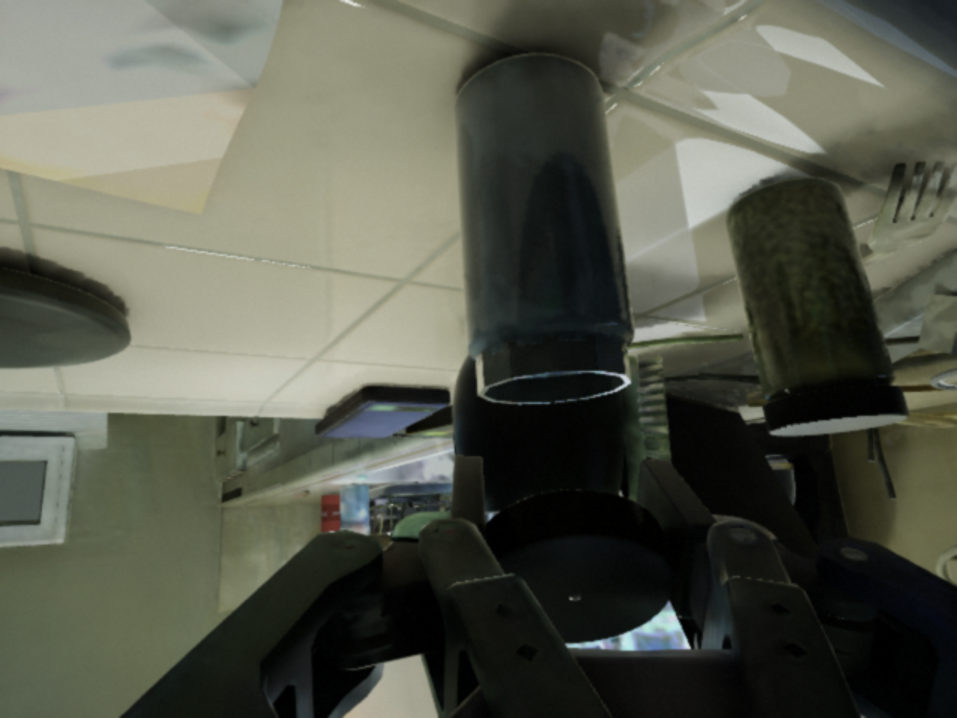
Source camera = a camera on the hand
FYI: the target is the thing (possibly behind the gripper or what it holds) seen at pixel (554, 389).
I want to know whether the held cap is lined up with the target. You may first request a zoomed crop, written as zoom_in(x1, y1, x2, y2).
zoom_in(300, 288, 730, 718)
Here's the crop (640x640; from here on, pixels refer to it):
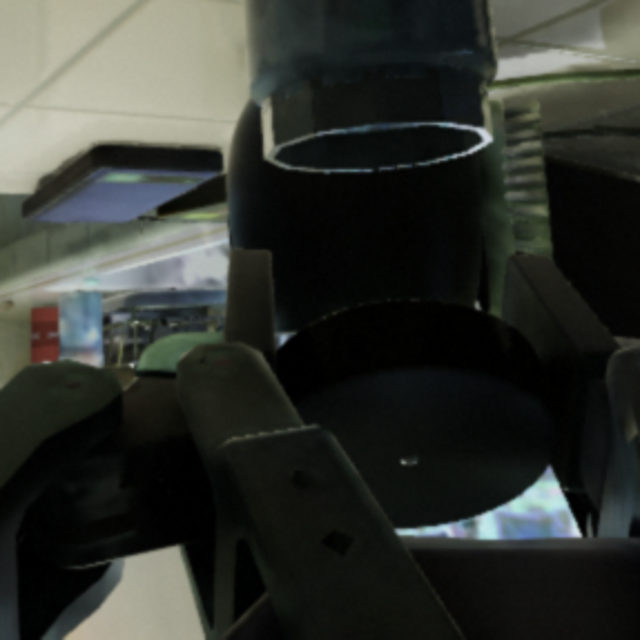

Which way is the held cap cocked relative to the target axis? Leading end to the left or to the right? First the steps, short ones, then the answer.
Leading end at (399, 387)
10 mm back along its center line: (407, 444)
If it were straight, that would be at (405, 454)
The difference has a component of 2.1 px to the right
At about 6.56 px/mm, that's 2.1 / 6.56 = 0.3 mm
Its rear end leans asin(0.3 / 10) = 2° that way, so its leading end points to the left
Final answer: left

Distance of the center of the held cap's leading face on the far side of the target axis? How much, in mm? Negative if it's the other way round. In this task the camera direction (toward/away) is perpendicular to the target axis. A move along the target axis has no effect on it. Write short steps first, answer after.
Leading end at (399, 387), target at (378, 150)
Gap along the axis ≈ 38.5 mm
Pushed straight on, it lands at (377, 151)
Its miss has a component of 0.9 px further from the camera
Scale that way ≈ 1.17 px/mm
Offset = 0.9 / 1.17 = 0.8 mm
Final answer: +0.8

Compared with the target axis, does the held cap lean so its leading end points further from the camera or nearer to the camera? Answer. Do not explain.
further

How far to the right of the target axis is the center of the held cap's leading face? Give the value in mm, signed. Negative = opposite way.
-0.2

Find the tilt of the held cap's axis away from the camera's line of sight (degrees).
56 deg

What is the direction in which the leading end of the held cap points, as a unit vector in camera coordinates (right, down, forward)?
[0.00, -0.63, 0.78]

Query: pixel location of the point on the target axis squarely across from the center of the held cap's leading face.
(400, 387)

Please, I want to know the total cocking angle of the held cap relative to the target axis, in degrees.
37 deg
